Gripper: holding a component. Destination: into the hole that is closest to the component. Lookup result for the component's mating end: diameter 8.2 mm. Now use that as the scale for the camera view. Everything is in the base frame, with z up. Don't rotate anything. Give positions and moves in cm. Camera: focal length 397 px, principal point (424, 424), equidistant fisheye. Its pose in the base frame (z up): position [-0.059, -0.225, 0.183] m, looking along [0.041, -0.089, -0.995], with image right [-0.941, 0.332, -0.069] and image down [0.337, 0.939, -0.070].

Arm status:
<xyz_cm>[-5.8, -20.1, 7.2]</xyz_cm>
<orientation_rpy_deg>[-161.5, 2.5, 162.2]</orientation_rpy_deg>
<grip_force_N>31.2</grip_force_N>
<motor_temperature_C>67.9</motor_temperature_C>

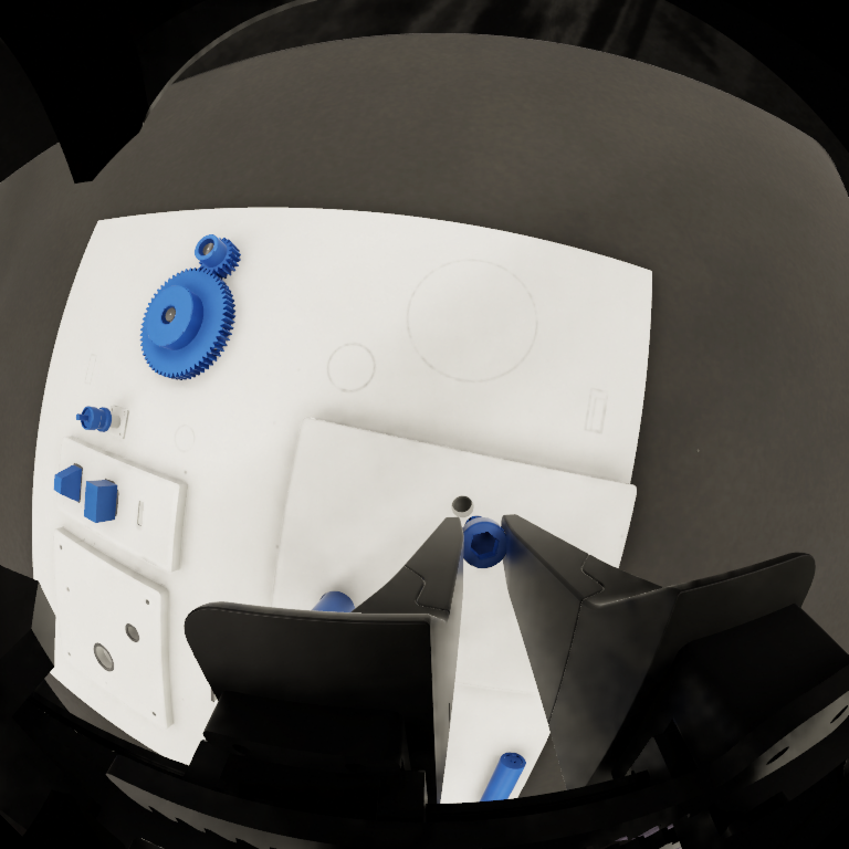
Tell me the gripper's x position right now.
-5.8

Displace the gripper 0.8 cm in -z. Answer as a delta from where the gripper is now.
[0.0, 0.0, -0.8]

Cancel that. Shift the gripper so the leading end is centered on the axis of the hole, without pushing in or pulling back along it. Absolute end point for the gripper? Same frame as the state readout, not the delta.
[-5.5, -20.4, 7.2]
